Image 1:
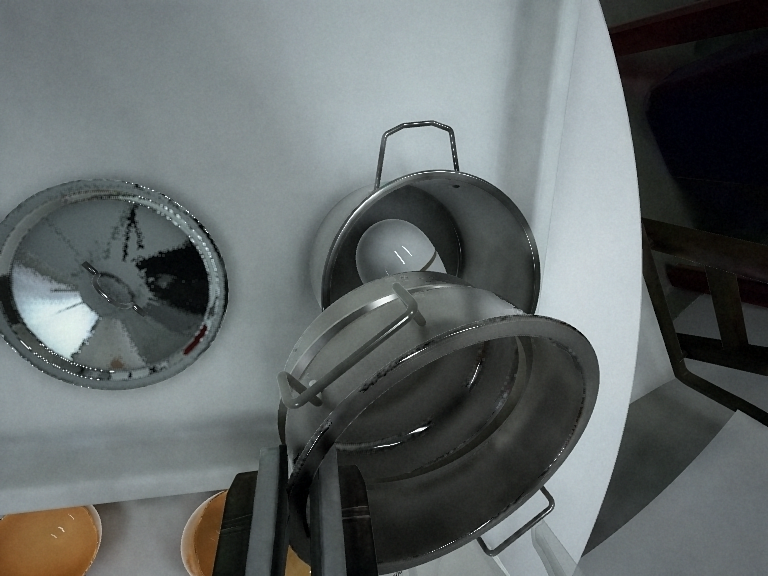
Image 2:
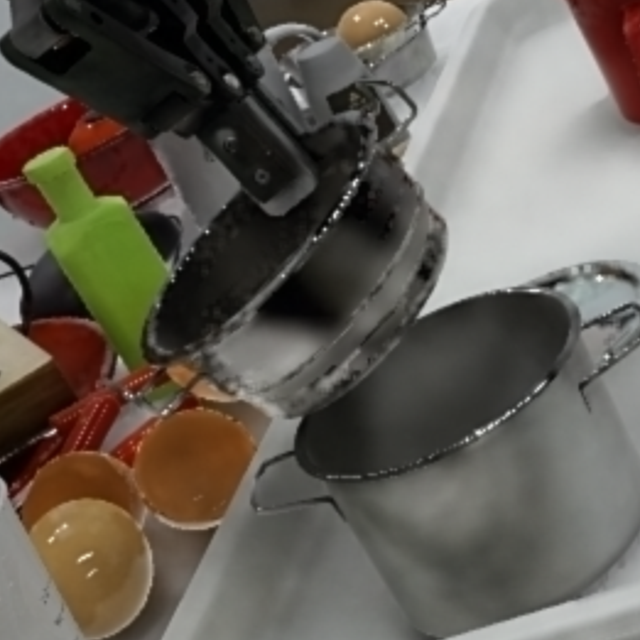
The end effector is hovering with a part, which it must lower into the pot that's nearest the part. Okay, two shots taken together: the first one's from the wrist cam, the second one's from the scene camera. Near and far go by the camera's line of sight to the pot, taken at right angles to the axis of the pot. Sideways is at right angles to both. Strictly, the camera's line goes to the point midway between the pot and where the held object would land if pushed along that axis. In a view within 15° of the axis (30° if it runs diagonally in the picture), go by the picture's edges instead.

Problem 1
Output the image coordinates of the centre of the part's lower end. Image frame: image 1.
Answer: [392, 366]
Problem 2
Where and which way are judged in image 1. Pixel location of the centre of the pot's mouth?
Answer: [439, 292]
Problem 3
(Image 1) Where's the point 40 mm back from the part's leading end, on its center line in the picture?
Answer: [447, 454]
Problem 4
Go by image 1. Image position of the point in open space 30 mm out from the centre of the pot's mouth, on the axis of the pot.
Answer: [474, 311]
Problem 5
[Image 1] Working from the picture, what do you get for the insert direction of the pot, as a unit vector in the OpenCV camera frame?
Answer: [-0.28, -0.21, 0.94]
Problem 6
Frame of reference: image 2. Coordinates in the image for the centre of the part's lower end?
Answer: [360, 317]
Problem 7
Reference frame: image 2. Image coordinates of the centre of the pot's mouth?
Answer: [437, 376]
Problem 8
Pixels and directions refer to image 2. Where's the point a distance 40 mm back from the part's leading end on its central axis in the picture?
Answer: [266, 240]
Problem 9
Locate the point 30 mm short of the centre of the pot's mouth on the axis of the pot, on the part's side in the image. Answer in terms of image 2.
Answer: [393, 297]
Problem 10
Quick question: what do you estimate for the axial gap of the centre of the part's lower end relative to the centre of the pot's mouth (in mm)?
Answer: 16.8 mm
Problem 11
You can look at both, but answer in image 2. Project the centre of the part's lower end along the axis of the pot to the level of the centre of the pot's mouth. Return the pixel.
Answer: [383, 359]
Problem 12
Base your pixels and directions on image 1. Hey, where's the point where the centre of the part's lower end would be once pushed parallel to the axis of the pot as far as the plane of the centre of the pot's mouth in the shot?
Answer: [379, 350]
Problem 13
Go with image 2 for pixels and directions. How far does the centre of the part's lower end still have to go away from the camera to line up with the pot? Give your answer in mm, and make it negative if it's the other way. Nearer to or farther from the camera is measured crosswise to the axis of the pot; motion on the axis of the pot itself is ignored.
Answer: -31.8
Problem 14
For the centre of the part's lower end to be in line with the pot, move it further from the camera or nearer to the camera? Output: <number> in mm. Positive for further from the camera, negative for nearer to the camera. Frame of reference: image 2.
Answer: -31.8
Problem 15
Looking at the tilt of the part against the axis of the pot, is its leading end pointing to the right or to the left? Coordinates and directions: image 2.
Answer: right
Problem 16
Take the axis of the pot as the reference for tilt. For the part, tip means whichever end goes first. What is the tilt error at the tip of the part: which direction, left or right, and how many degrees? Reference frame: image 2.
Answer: Right, 19°
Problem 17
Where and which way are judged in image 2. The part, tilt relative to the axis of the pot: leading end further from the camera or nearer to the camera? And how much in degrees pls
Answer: further, 1°
